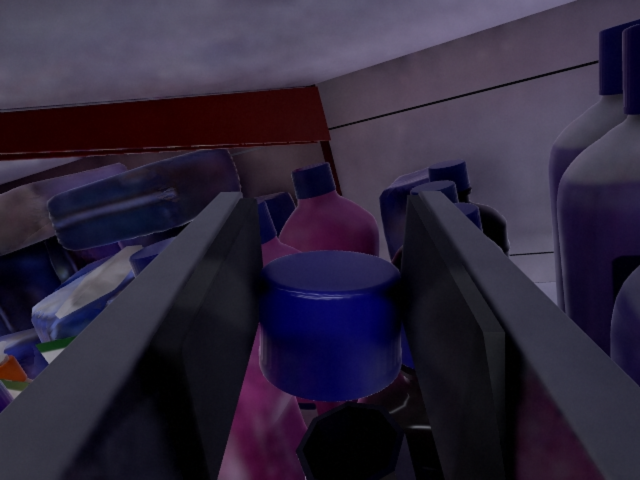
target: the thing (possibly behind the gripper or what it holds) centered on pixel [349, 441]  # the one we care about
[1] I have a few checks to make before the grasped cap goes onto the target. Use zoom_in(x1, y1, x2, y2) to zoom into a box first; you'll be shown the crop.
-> zoom_in(120, 120, 480, 480)
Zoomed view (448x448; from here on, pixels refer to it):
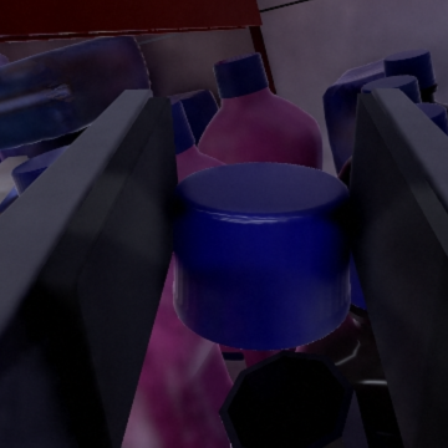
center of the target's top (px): (285, 399)
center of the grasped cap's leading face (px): (261, 294)
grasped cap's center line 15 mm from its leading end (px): (261, 208)
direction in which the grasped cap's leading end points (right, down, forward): [0.01, 0.97, 0.24]
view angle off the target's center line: 45°
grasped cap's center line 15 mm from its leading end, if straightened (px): (237, 213)
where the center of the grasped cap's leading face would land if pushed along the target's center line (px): (286, 380)
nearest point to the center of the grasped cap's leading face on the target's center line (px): (258, 310)

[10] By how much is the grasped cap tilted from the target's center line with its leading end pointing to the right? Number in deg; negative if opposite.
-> -15

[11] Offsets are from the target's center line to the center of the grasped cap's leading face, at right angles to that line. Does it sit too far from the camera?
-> Yes.

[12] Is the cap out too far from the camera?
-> Yes

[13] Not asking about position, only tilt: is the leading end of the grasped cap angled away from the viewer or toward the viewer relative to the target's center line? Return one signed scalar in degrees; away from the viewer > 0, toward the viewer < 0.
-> -2

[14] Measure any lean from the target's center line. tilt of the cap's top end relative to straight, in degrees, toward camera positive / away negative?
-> -2°
